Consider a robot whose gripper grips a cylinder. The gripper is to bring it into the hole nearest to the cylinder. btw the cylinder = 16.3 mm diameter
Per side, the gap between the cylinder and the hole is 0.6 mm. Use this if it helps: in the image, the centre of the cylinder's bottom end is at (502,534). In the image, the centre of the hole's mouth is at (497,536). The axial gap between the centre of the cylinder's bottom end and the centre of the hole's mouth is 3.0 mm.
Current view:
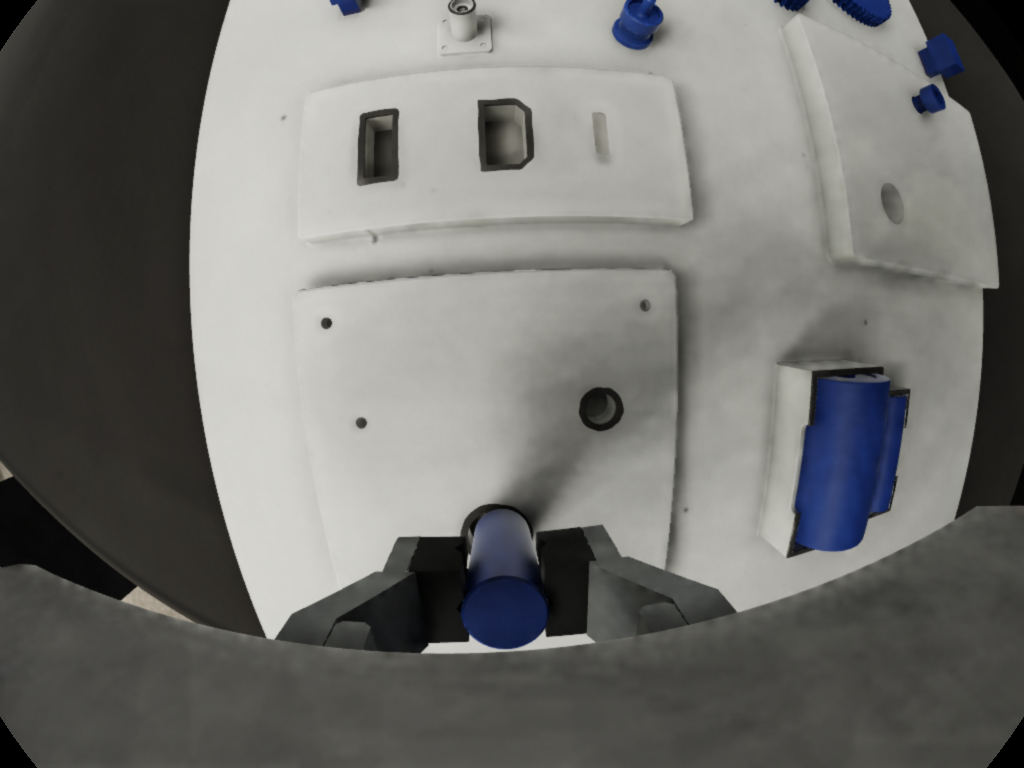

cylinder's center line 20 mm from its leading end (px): (503,558)
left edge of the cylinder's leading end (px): (474,535)
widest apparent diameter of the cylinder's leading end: 55 px
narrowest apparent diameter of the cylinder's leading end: 51 px
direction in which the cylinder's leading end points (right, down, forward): [-0.04, 0.04, 1.00]
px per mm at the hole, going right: 3.3
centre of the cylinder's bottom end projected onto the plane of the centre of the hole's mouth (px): (501,529)
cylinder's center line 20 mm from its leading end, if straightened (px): (503,572)

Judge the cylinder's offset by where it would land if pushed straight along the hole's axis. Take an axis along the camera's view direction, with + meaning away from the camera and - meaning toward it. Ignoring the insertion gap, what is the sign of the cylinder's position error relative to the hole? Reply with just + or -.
-

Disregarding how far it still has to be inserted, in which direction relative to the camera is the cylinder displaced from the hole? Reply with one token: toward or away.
toward

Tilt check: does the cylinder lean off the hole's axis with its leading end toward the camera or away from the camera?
away

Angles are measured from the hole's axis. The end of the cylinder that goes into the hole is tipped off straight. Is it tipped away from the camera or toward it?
away

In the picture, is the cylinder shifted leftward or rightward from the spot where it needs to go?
It's shifted rightward.
